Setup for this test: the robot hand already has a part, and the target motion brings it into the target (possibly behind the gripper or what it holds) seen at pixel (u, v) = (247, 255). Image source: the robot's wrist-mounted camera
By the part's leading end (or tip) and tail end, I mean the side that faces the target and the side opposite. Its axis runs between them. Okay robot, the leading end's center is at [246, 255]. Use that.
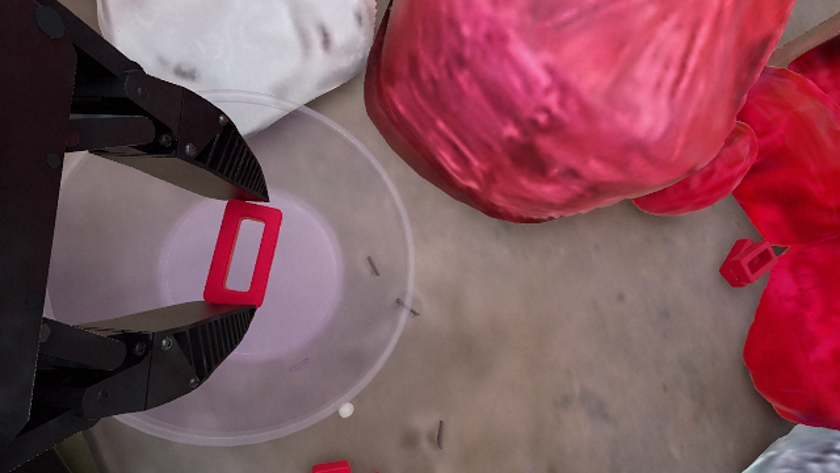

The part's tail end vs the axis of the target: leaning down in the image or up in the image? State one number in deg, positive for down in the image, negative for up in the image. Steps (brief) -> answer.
Leading end at [246, 255]
10 mm back along its center line: [244, 253]
If it were straight, that would be at [243, 252]
The difference has a component of 1.2 px down in the image
At about 2.25 px/mm, that's 1.2 / 2.25 = 0.5 mm
Its tail end leans asin(0.5 / 10) = 3° that way, so its leading end points up in the image
=> 3

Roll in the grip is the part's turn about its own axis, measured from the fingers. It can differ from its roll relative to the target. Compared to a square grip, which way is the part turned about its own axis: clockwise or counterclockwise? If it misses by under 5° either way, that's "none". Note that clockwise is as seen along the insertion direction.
Clockwise

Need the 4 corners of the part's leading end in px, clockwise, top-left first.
[230, 201], [284, 213], [261, 308], [205, 300]

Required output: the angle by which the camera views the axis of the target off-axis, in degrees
10°

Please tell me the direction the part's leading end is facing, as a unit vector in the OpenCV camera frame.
[-0.33, 0.10, 0.94]

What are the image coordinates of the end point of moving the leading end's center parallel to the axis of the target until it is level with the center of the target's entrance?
[247, 255]

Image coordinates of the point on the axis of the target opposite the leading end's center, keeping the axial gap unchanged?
[247, 255]
